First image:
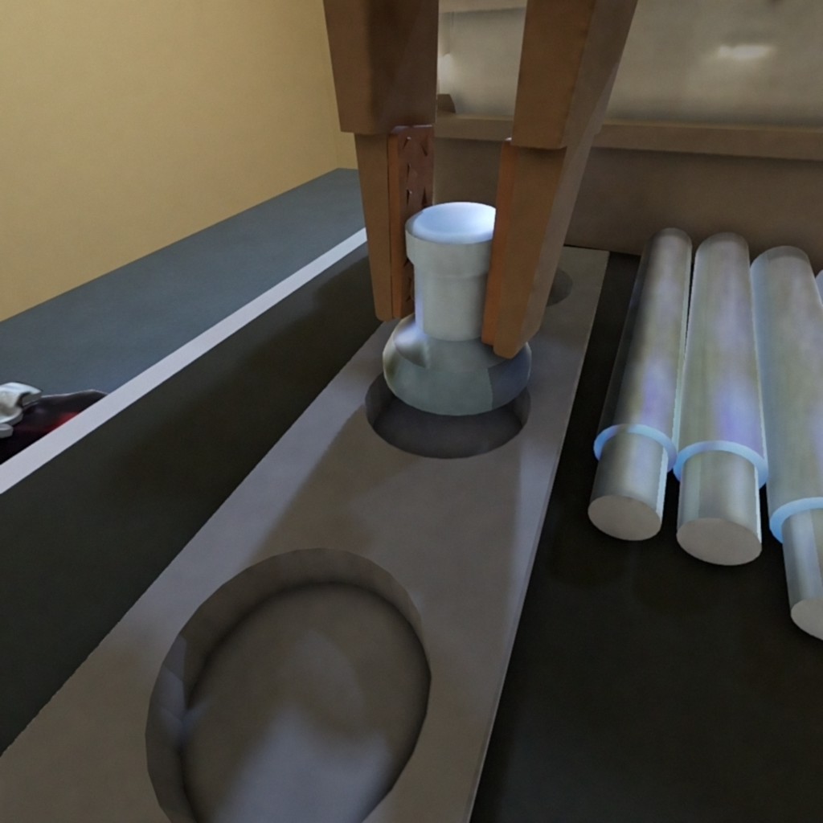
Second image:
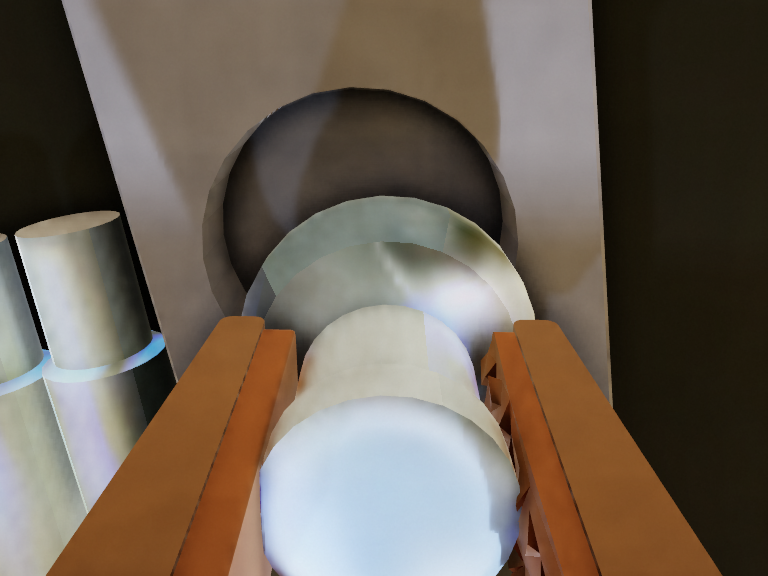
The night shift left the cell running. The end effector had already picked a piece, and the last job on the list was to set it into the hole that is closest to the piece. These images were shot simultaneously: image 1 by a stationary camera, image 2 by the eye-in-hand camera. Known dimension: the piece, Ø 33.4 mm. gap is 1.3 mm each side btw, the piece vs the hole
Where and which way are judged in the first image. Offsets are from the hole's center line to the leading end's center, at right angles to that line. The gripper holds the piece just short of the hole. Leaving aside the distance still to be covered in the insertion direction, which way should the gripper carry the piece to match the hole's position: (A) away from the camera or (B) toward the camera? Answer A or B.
B
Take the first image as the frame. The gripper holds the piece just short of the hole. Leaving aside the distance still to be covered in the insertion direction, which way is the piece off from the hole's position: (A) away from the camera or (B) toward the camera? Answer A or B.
A
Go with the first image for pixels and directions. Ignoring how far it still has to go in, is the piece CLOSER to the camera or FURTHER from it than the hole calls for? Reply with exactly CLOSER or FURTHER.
FURTHER
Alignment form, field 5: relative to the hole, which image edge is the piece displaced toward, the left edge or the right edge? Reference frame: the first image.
Right edge
